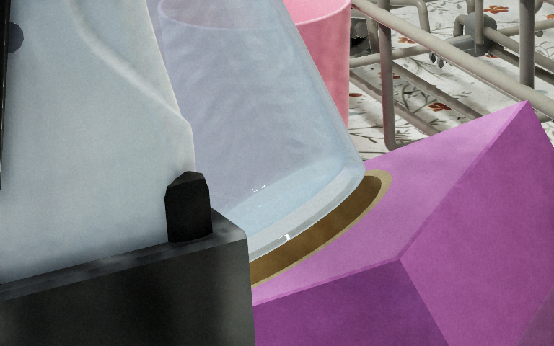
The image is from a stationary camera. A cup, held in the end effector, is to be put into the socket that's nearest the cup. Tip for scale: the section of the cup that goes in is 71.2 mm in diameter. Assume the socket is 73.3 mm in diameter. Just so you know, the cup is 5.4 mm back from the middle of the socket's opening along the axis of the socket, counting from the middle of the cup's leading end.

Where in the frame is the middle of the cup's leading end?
[275, 223]
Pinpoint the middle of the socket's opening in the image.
[279, 237]
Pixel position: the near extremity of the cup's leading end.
[287, 243]
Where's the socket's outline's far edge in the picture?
[266, 215]
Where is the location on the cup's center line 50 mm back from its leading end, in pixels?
[192, 86]
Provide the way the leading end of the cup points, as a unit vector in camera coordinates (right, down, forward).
[0.51, 0.84, 0.18]
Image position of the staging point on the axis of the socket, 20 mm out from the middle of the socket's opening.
[247, 183]
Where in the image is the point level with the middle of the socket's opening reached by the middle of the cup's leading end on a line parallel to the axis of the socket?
[283, 237]
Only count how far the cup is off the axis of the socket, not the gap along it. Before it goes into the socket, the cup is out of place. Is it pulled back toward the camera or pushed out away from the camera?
Pulled back
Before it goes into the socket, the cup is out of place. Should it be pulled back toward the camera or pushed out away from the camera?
Pushed out
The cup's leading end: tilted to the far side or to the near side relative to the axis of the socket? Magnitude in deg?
Near side, 1 deg
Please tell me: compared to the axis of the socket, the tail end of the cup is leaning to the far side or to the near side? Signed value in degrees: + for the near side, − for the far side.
-1
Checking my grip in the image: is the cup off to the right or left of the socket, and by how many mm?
Right, 1 mm
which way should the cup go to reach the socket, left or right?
left
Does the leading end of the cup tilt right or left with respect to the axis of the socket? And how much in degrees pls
Right, 1 deg
